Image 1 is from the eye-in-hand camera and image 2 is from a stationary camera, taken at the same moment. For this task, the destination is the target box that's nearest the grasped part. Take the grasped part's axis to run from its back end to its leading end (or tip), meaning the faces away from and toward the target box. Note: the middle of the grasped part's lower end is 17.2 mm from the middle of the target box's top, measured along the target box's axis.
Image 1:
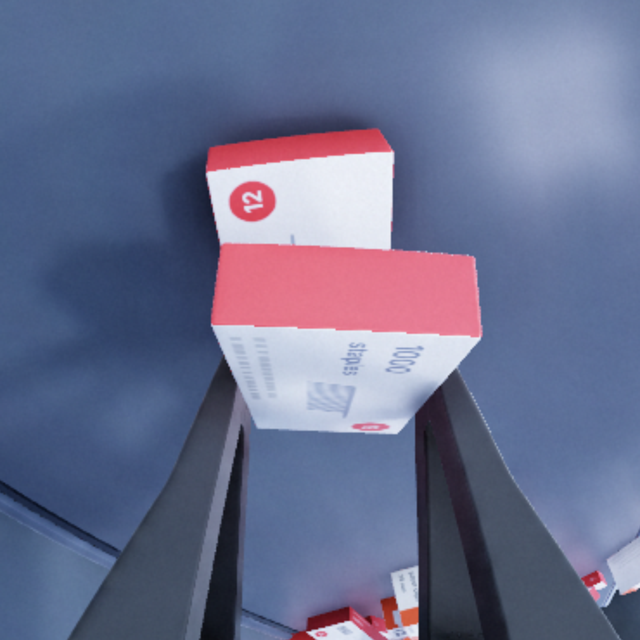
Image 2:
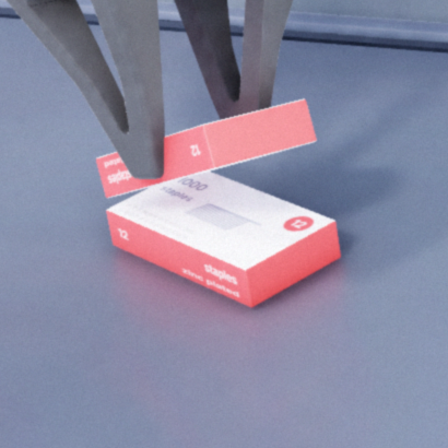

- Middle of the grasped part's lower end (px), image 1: (336,335)
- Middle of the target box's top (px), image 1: (311,295)
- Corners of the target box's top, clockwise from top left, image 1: (203,170), (396,149), (385,383), (253,401)
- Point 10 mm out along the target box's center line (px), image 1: (317,325)
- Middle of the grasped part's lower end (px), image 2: (208,170)
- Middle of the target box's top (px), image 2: (217,214)
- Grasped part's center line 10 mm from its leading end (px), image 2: (199,138)
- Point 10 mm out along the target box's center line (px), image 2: (212,185)
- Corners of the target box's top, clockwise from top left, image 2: (103,208), (193,162), (337,220), (244,271)
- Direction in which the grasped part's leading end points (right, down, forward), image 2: [0.26, 0.97, -0.01]
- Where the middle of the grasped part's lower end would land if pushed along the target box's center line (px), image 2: (217,221)
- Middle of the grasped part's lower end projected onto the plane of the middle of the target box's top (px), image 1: (324,283)
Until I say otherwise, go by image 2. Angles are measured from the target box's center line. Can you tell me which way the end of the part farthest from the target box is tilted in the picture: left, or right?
Left
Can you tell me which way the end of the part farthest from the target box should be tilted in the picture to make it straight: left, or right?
Right
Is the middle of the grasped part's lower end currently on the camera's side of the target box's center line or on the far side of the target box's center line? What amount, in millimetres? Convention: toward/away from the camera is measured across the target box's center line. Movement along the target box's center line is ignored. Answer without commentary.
Camera's side, 4 mm
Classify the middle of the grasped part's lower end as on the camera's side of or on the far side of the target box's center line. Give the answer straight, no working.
Camera's side
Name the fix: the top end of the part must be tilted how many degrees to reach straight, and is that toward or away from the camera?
26 degrees toward the camera
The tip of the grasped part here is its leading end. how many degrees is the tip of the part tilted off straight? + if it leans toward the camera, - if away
+26°
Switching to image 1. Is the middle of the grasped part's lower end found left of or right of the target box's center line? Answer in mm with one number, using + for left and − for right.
-3
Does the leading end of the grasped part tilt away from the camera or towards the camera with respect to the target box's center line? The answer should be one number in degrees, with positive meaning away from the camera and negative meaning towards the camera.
-24
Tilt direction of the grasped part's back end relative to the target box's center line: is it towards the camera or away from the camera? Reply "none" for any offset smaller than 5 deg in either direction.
Away
